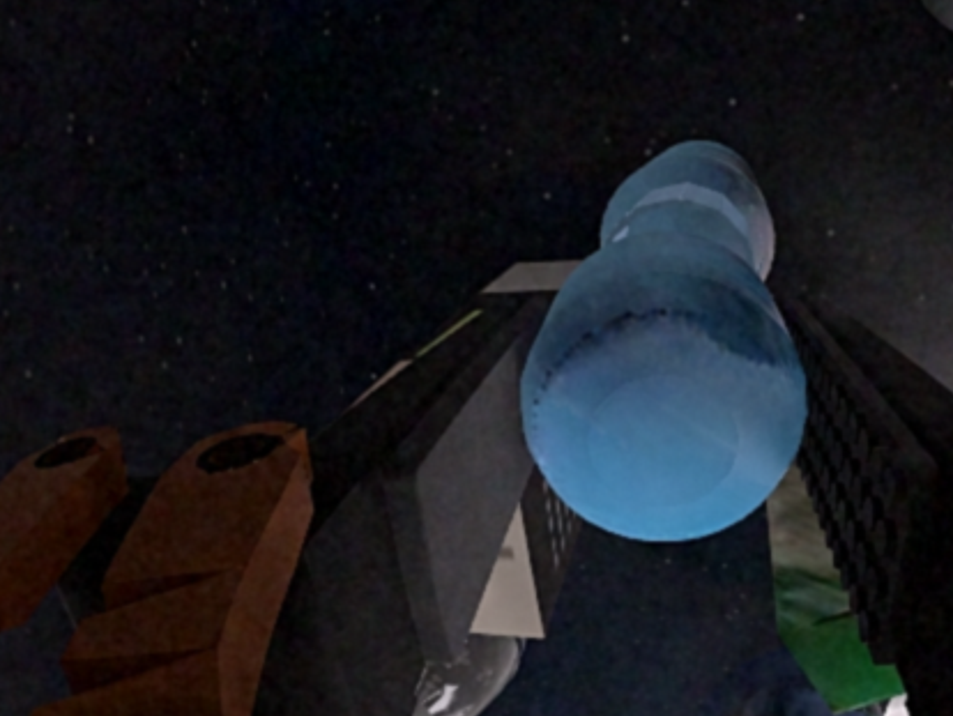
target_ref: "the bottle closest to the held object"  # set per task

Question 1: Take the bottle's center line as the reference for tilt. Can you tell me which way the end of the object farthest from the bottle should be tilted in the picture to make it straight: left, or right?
Left
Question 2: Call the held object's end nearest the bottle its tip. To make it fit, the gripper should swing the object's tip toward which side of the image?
Right
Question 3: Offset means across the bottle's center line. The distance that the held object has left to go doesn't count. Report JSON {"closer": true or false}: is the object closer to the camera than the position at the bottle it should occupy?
{"closer": false}
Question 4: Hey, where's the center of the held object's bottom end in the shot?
[664, 346]
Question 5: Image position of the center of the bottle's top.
[676, 277]
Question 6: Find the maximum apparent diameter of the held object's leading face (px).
234 px
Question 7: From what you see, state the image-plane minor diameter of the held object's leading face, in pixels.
217 px
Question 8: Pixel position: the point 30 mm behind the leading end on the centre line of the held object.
[663, 434]
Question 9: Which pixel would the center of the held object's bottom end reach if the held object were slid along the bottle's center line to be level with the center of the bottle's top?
[677, 295]
